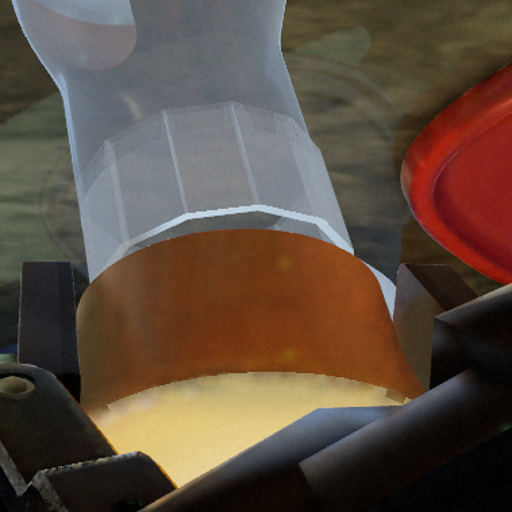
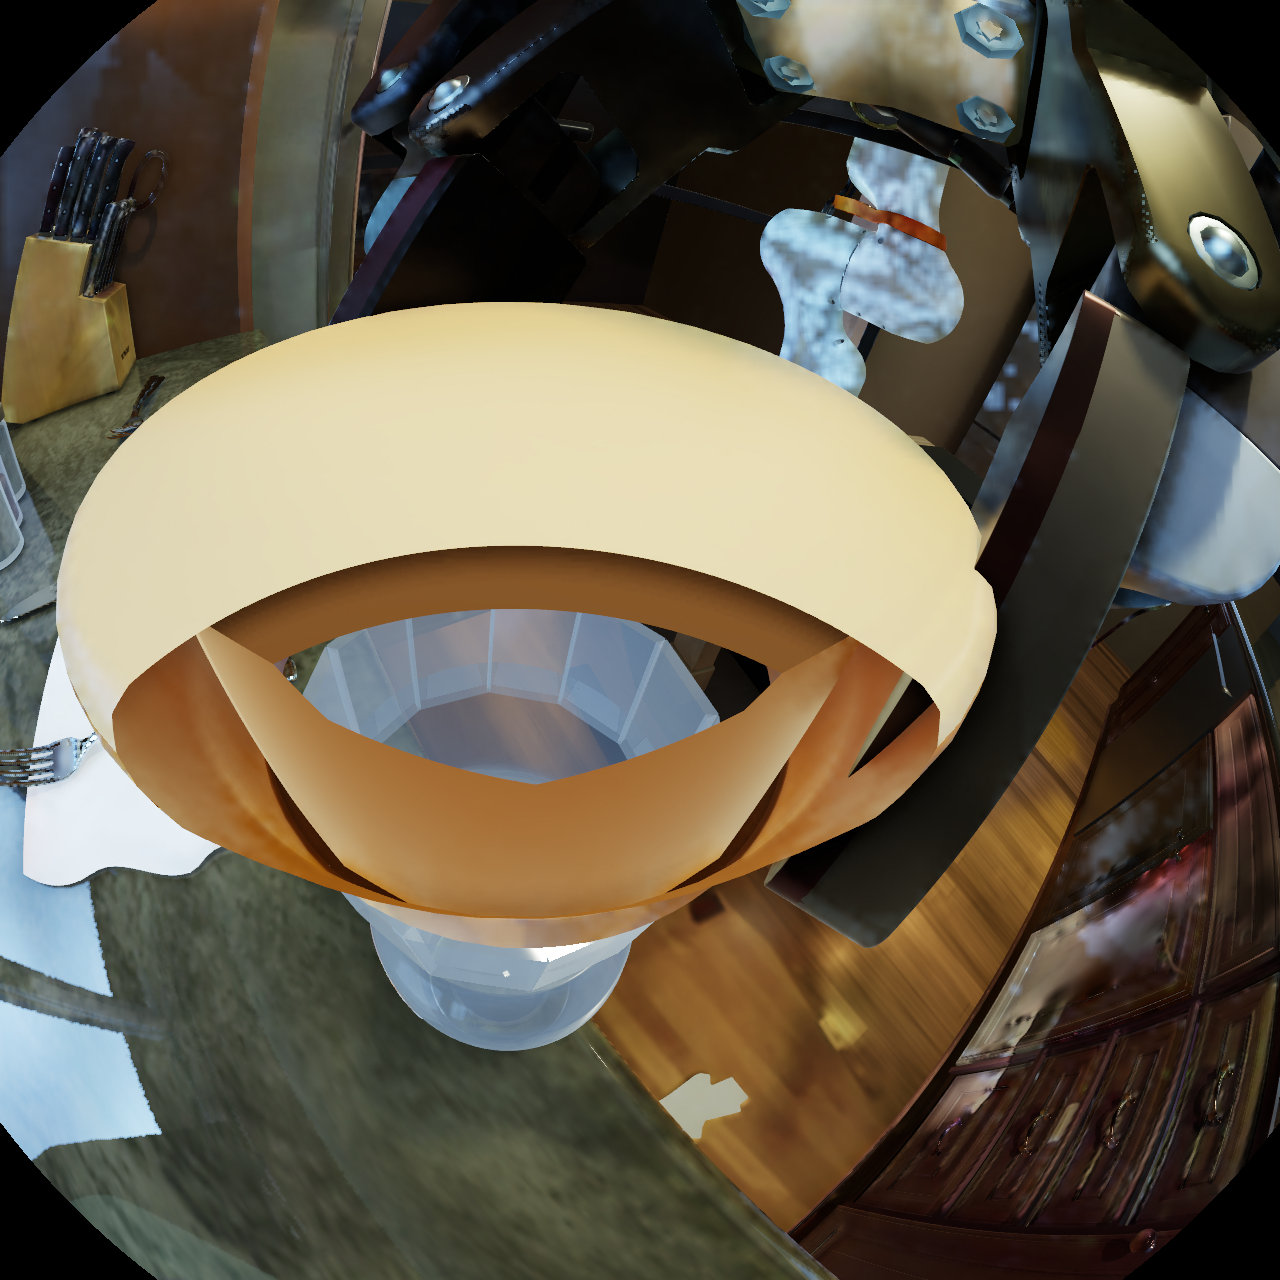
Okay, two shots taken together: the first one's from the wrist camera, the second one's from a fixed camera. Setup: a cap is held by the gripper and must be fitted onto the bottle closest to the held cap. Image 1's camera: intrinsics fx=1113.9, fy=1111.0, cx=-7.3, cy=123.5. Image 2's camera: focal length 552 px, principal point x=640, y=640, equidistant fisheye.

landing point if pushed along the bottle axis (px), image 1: x=218, y=280
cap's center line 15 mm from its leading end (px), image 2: x=531, y=513
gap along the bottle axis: 6 mm
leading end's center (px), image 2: x=526, y=669
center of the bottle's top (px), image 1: x=221, y=285
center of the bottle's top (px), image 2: x=513, y=727
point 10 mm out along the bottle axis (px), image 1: x=234, y=341
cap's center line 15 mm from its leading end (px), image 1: x=238, y=407
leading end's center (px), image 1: x=227, y=315
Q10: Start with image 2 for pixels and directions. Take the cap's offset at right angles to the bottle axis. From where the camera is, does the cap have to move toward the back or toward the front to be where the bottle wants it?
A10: front
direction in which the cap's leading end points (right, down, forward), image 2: [-0.16, 0.70, 0.70]
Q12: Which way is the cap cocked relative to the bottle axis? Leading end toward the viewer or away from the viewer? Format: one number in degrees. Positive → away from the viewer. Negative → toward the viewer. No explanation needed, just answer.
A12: -2
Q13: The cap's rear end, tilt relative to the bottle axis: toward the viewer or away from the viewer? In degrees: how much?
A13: away, 2 deg
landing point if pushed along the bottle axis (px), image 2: x=521, y=713
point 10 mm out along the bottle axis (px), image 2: x=521, y=654
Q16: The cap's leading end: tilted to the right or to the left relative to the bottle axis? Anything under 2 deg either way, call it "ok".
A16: right
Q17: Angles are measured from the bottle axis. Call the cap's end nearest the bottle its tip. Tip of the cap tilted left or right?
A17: Right
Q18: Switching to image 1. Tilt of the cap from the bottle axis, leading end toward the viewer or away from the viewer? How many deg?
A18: 0 deg
